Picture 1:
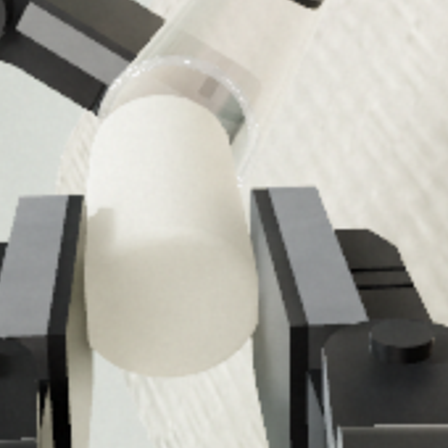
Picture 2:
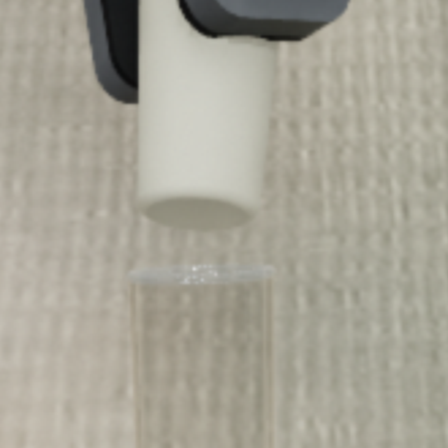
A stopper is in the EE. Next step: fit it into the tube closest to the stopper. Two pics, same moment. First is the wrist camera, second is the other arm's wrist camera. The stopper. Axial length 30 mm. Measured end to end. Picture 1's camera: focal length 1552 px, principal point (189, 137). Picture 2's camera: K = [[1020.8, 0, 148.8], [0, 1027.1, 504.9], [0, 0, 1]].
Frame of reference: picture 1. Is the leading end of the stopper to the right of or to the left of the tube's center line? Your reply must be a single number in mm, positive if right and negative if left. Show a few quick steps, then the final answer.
Leading end at (160, 150), tube at (176, 136)
Gap along the axis ≈ 7.0 mm
Pushed straight in, it lands at (172, 132)
Its miss has a component of 3.8 px left
Scale that way ≈ 8.05 px/mm
Offset = 3.8 / 8.05 = 0.5 mm
Answer: -0.5
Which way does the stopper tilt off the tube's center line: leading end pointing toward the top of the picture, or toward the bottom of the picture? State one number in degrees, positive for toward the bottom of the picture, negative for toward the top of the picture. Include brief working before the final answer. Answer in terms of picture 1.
Leading end at (160, 150)
30 mm back along its center line: (168, 311)
If it were straight, that would be at (97, 247)
The difference has a component of 65.2 px toward the bottom of the picture
At about 9.14 px/mm, that's 65.2 / 9.14 = 7.1 mm
Its tail end leans asin(7.1 / 30) = 14° that way, so its leading end points toward the top of the picture
Answer: -14
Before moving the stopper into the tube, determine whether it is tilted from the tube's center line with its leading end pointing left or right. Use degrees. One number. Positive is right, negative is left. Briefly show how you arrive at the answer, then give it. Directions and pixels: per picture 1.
Leading end at (160, 150)
30 mm back along its center line: (168, 311)
If it were straight, that would be at (97, 247)
The difference has a component of 66.7 px right
At about 9.72 px/mm, that's 66.7 / 9.72 = 6.9 mm
Its tail end leans asin(6.9 / 30) = 13° that way, so its leading end points left
Answer: -13
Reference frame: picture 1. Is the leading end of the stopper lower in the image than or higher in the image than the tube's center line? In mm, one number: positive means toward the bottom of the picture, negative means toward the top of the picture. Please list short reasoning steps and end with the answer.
Leading end at (160, 150), tube at (176, 136)
Gap along the axis ≈ 7.0 mm
Pushed straight in, it lands at (172, 132)
Its miss has a component of 4.6 px toward the top of the picture
Scale that way ≈ 7.78 px/mm
Offset = 4.6 / 7.78 = 0.6 mm
Answer: -0.6
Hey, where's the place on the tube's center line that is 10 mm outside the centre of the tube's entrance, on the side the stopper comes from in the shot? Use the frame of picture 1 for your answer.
(159, 163)
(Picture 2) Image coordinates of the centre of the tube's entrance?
(200, 269)
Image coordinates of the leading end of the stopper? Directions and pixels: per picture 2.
(197, 215)
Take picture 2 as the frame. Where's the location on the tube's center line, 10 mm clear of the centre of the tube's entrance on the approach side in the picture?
(198, 191)
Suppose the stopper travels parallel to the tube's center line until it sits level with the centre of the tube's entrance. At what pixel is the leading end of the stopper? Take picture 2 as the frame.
(198, 269)
